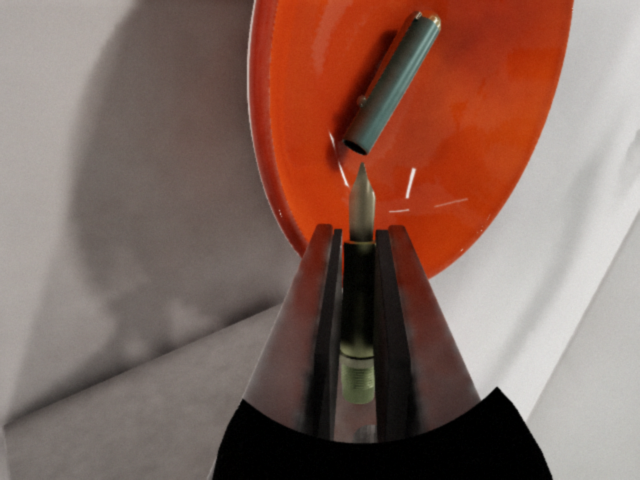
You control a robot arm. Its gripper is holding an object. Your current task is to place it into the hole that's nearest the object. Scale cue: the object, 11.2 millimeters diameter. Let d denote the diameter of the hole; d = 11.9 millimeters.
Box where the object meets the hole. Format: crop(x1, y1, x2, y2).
crop(200, 150, 530, 480)
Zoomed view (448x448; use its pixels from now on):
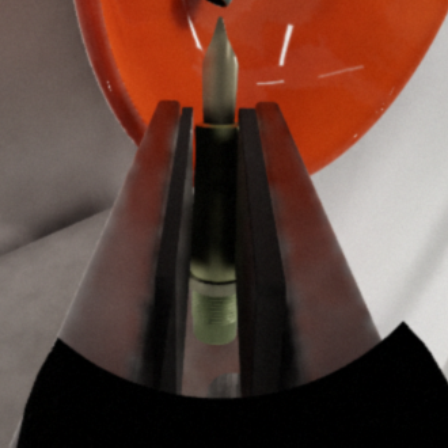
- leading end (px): (214, 334)
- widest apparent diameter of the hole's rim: 57 px
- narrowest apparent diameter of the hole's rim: 48 px
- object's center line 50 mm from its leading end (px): (220, 76)
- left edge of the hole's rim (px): (207, 392)
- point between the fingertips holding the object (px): (215, 174)
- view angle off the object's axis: 61.7°
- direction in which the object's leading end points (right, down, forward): [-0.01, 0.99, 0.14]
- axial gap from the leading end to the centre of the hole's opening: 21 mm
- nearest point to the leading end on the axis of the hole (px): (240, 325)
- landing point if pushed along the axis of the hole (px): (210, 405)

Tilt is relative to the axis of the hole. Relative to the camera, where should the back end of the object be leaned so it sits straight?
Toward the camera

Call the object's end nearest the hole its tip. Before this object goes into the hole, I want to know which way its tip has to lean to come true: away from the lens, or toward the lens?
Away from the lens

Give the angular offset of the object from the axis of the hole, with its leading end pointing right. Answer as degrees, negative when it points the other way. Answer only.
2.6

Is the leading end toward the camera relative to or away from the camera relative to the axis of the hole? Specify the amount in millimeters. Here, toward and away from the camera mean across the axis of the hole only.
toward, 3 mm
